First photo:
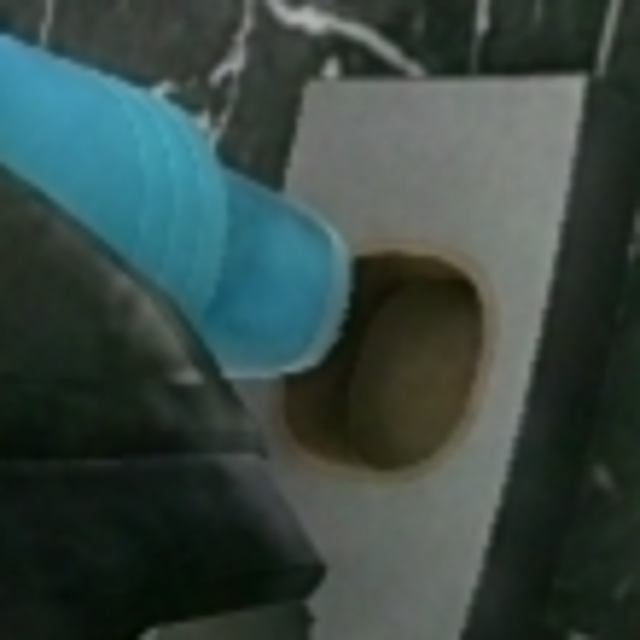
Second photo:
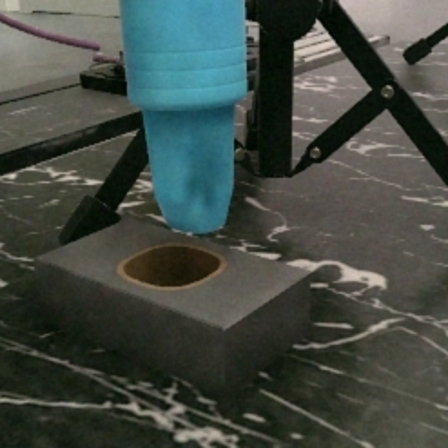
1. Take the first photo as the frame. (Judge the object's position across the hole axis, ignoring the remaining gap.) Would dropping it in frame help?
Yes
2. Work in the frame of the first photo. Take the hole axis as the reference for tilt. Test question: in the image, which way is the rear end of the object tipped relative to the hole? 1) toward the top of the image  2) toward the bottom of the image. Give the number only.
2
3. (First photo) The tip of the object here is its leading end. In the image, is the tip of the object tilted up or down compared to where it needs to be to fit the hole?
up
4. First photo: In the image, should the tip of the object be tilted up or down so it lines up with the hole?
down
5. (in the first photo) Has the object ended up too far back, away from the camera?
Yes
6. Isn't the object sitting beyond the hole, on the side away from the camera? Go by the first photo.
Yes
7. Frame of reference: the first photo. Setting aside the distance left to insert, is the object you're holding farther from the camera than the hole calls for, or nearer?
Farther
